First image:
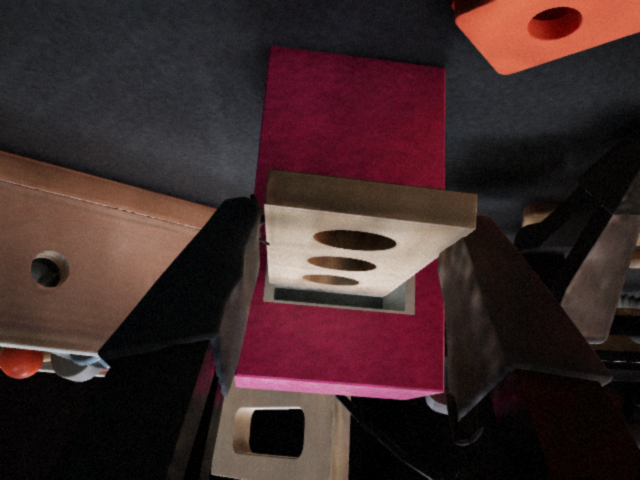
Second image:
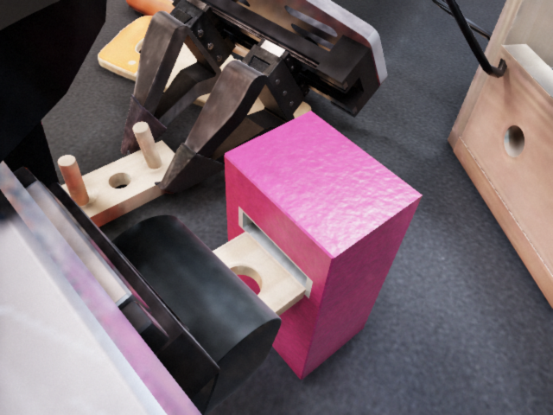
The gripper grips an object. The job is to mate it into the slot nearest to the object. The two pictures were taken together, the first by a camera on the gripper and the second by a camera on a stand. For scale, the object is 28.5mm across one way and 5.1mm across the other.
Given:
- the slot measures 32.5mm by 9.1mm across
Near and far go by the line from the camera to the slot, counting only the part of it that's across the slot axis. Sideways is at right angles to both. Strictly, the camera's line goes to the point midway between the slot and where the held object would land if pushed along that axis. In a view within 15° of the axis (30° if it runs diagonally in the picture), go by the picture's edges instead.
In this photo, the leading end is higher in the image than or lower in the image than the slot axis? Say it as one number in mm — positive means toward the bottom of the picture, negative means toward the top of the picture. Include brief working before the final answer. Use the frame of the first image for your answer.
Leading end at [328, 279], slot at [340, 287]
Gap along the axis ≈ 1.9 mm
Pushed straight in, it lands at [327, 281]
Its miss has a component of 5.8 px toward the top of the picture
Scale that way ≈ 3.96 px/mm
Offset = 5.8 / 3.96 = 1.5 mm
Final answer: -1.5
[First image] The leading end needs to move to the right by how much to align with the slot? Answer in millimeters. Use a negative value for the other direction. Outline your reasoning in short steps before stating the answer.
Leading end at [328, 279], slot at [340, 287]
Gap along the axis ≈ 1.9 mm
Pushed straight in, it lands at [327, 281]
Its miss has a component of 13.6 px to the left
Scale that way ≈ 4.02 px/mm
Offset = 13.6 / 4.02 = 3.4 mm
Final answer: 3.4
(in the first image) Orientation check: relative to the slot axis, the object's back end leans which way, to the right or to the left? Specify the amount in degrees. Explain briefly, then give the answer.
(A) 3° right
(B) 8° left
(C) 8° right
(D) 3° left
Leading end at [328, 279]
50 mm back along its center line: [354, 231]
If it were straight, that would be at [369, 208]
The difference has a component of 15.2 px to the left
At about 5.97 px/mm, that's 15.2 / 5.97 = 2.5 mm
Its back end leans asin(2.5 / 50) = 3° that way, so its leading end points to the right
Final answer: D
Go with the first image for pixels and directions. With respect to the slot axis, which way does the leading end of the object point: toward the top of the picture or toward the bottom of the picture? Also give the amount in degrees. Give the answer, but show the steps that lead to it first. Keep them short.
Leading end at [328, 279]
50 mm back along its center line: [354, 231]
If it were straight, that would be at [369, 208]
The difference has a component of 23.2 px toward the bottom of the picture
At about 5.72 px/mm, that's 23.2 / 5.72 = 4.1 mm
Its back end leans asin(4.1 / 50) = 5° that way, so its leading end points toward the top of the picture
Final answer: 5° up
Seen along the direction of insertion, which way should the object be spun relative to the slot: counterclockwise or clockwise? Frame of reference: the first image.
It should be spun counterclockwise.
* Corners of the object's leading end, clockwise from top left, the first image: [271, 262], [386, 275], [385, 296], [268, 283]
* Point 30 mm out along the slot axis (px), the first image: [364, 254]
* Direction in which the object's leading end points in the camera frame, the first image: [-0.07, 0.22, 0.97]
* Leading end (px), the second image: [274, 263]
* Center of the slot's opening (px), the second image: [272, 250]
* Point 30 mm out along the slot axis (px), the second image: [195, 301]
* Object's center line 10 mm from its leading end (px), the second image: [251, 278]
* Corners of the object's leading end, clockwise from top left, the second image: [247, 230], [306, 288], [303, 297], [245, 239]
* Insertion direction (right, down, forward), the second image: [0.77, -0.46, 0.44]
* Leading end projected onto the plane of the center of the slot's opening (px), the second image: [279, 260]
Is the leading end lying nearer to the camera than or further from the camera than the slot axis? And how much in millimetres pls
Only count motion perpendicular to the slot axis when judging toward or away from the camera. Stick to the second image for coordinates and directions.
0.4 mm nearer
